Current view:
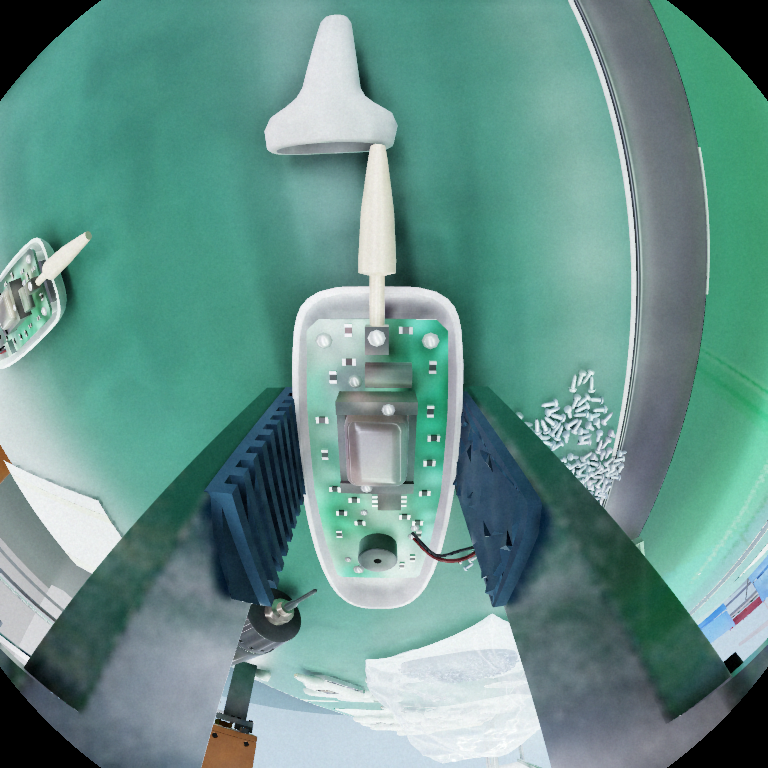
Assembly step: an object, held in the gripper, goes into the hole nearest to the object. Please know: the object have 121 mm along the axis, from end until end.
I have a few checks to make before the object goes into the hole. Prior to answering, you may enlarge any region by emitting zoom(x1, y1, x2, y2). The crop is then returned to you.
zoom(160, 0, 550, 390)
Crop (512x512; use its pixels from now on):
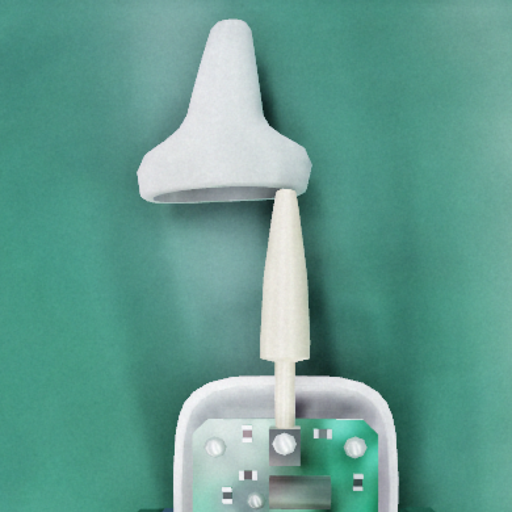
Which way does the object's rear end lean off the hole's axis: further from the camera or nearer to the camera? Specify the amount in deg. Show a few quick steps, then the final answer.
If it were straight, the object would be seen about 76° from end-on
It's seen about 66° from end-on
Its rear end leans 76 - 66 = 10° nearer to the camera, so its leading end points further from the camera
=> 10° nearer
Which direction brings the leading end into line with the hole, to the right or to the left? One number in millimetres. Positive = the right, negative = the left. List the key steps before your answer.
Leading end at (286, 192), hole at (221, 194)
Gap along the axis ≈ 1.6 mm
Pushed straight in, it lands at (286, 182)
Its miss has a component of 64.0 px to the right
Scale that way ≈ 6.84 px/mm
Offset = 64.0 / 6.84 = 9.4 mm
=> -9.4
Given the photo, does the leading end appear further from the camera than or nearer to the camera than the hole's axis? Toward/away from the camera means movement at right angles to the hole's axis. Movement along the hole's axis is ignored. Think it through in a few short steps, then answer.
Leading end at (286, 192), hole at (221, 194)
Gap along the axis ≈ 1.6 mm
Pushed straight in, it lands at (286, 182)
Its miss has a component of 11.8 px nearer to the camera
Scale that way ≈ 1.62 px/mm
Offset = 11.8 / 1.62 = 7.3 mm
=> nearer
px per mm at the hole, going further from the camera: 1.5
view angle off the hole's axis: 76°
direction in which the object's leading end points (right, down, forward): [0.00, -0.95, -0.30]
